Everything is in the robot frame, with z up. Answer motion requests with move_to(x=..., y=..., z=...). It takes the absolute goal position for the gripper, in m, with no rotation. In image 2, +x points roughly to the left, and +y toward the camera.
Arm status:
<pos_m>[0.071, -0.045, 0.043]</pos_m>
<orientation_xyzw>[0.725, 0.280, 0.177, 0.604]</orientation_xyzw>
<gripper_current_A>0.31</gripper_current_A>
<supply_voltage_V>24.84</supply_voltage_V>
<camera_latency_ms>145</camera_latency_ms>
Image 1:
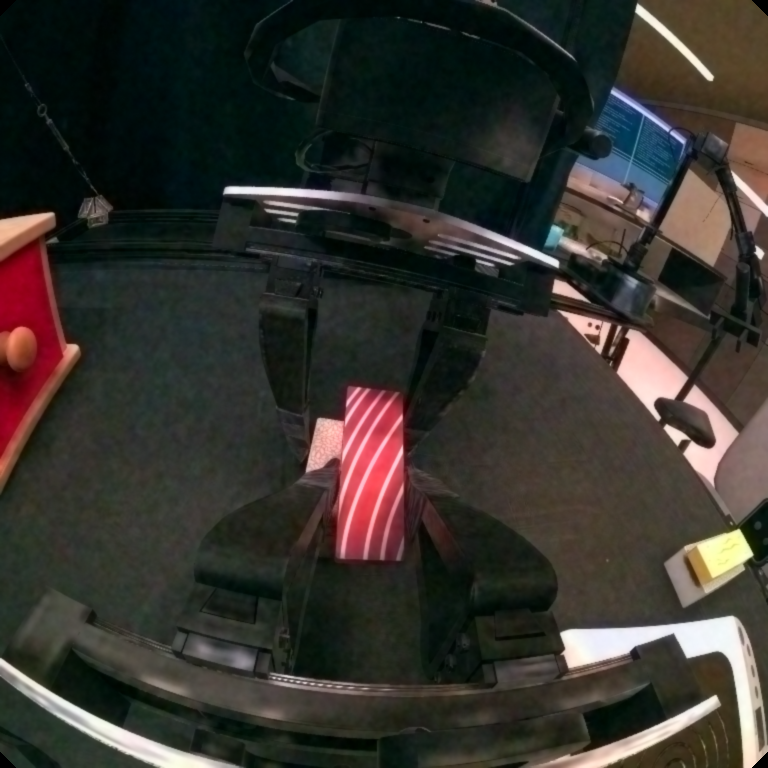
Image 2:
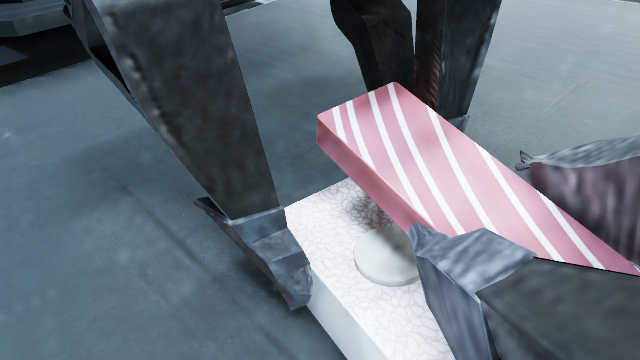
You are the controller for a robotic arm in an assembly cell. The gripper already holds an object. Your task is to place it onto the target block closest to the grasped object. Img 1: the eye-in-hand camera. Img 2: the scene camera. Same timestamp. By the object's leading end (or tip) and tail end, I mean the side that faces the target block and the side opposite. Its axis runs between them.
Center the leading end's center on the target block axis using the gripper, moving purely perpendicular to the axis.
move_to(x=0.086, y=-0.048, z=0.043)
